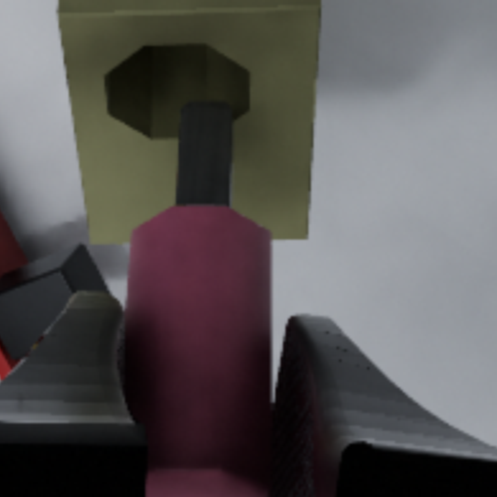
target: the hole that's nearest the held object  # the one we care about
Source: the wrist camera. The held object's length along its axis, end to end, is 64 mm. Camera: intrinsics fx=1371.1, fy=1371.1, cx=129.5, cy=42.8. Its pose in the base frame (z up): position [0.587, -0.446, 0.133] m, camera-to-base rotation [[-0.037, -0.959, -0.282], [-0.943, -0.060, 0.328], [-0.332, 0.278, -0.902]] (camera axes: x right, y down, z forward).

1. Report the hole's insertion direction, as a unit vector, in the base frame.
[0.51, 0.25, -0.82]

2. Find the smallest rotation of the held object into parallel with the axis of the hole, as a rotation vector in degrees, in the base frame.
[3, 0, 2]

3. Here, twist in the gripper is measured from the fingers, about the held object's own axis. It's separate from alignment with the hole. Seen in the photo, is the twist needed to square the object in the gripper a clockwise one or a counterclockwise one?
It's a clockwise twist.

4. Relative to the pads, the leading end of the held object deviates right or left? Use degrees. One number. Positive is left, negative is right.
0.4

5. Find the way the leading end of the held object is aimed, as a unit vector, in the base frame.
[0.53, 0.20, -0.83]

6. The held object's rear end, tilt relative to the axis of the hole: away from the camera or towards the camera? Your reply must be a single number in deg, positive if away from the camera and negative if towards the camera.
0.9

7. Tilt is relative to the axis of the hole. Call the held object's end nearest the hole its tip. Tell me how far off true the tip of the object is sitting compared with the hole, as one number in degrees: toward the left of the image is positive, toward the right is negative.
-3.1°

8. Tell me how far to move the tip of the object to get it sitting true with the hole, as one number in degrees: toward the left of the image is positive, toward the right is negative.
3.1°

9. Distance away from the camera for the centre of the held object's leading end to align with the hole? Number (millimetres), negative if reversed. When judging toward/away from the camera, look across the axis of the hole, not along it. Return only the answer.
-4.3

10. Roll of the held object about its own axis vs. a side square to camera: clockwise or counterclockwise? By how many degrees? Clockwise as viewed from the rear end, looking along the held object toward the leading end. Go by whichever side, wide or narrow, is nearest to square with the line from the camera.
3.7° counterclockwise
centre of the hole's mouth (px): [177, 93]
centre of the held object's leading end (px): [207, 111]
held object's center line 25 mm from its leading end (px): [202, 246]

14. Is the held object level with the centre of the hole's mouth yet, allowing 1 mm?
yes
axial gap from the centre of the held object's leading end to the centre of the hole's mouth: 0.2 mm
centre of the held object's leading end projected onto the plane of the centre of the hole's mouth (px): [207, 110]
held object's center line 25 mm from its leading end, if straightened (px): [211, 244]
